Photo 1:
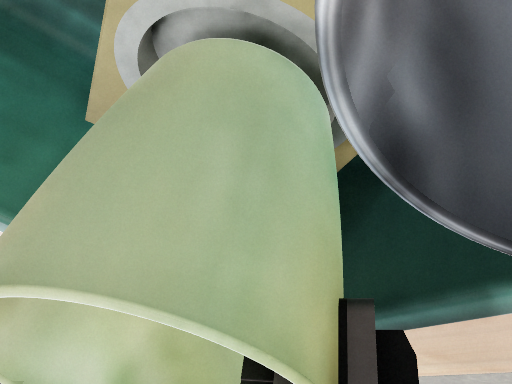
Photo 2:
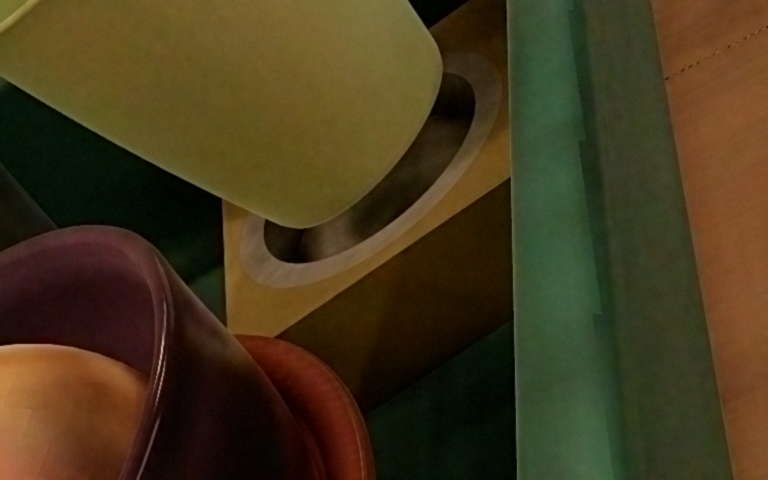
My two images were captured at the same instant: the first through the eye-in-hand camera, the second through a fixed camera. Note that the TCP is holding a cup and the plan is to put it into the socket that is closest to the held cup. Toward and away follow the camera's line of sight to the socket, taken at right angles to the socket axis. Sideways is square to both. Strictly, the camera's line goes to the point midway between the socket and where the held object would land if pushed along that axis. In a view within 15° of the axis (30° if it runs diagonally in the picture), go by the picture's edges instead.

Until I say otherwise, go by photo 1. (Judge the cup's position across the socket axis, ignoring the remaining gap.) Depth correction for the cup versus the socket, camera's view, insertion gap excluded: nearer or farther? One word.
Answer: nearer

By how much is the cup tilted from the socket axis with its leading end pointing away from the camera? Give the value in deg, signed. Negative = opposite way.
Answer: 8.3

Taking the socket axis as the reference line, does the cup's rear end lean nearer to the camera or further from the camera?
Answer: nearer

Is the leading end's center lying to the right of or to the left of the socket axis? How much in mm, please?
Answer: right, 2.7 mm
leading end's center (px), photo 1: (237,112)
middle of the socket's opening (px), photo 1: (235,89)
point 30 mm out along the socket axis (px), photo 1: (205,175)
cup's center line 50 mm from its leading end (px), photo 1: (188,258)
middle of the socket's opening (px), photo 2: (366,164)
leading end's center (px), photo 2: (359,135)
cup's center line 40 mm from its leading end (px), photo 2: (229,24)
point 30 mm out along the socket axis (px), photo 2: (284,69)
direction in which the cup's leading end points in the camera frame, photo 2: [0.69, 0.57, 0.45]
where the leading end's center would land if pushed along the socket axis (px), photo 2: (374,152)
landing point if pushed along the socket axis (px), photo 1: (242,98)
